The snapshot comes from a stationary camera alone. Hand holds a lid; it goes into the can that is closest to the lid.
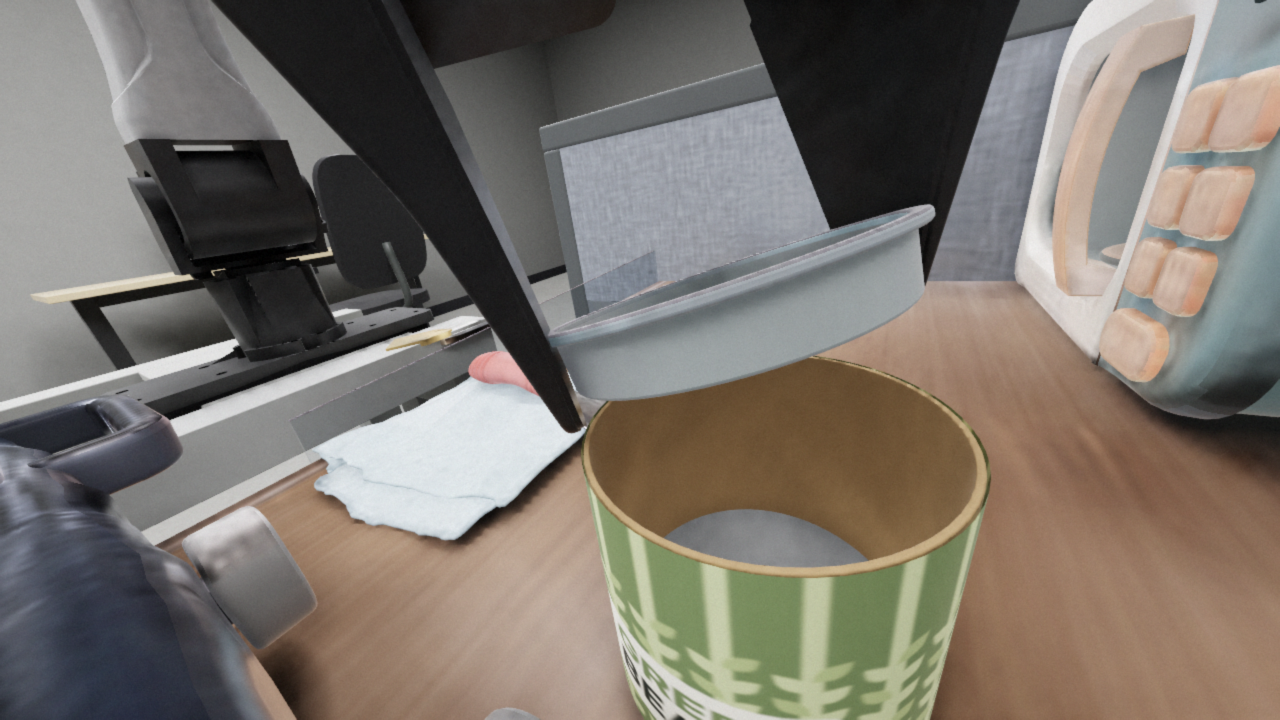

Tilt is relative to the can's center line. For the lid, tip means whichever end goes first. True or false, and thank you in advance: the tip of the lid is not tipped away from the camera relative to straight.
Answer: True

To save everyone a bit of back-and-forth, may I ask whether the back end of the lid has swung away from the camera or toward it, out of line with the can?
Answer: Away

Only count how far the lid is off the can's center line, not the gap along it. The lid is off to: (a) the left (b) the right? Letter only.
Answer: a

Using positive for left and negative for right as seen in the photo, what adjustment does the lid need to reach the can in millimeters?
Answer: -4.3 mm

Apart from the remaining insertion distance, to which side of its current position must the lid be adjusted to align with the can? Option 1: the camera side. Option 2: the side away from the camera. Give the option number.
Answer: 1

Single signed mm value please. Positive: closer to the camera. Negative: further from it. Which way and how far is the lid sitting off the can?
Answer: -6.7

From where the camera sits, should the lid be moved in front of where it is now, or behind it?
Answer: in front

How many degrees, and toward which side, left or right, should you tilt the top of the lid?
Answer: 14 degrees, right

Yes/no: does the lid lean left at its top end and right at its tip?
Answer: yes
